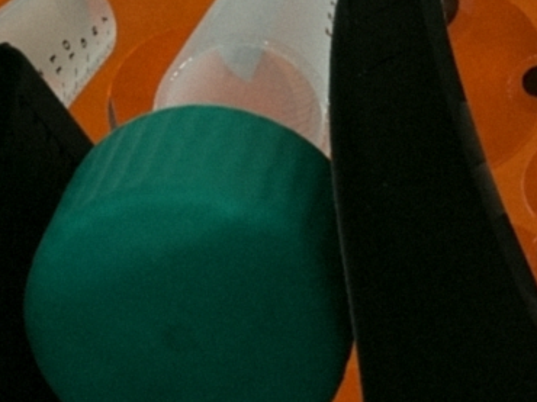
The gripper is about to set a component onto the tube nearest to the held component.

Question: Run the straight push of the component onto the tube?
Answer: Not yet. Swing the component's back end 3° to the near side, pivoting on its leading end. Shift the component 0.9 mm left. Then guide it straight on.
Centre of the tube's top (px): [242, 123]
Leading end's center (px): [212, 247]
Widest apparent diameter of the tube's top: 184 px
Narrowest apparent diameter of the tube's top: 171 px
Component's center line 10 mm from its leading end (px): [183, 328]
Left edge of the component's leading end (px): [66, 195]
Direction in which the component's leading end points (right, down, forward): [0.21, -0.43, 0.88]
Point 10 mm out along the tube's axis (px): [227, 165]
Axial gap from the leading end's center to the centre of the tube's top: 24.2 mm
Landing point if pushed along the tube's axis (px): [252, 127]
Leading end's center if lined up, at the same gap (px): [199, 242]
